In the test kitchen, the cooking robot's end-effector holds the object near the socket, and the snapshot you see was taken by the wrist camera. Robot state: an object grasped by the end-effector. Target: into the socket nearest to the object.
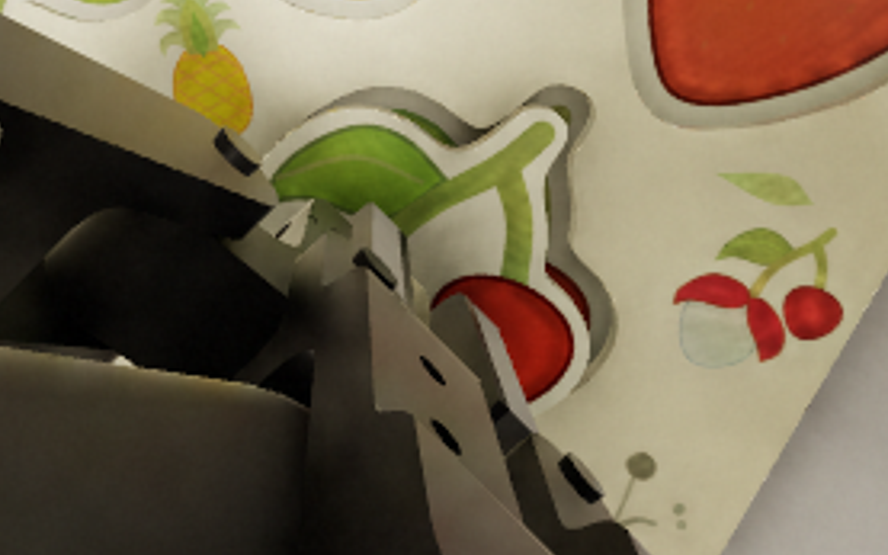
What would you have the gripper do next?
Shift the object 3.9 mm right and 1.5 mm toward the camera. Then push it straight in.
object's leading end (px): x=363, y=291
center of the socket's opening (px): x=389, y=280
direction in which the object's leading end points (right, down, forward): [0.12, -0.14, 0.98]
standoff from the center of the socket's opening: 1.2 mm
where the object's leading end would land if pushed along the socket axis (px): x=363, y=288
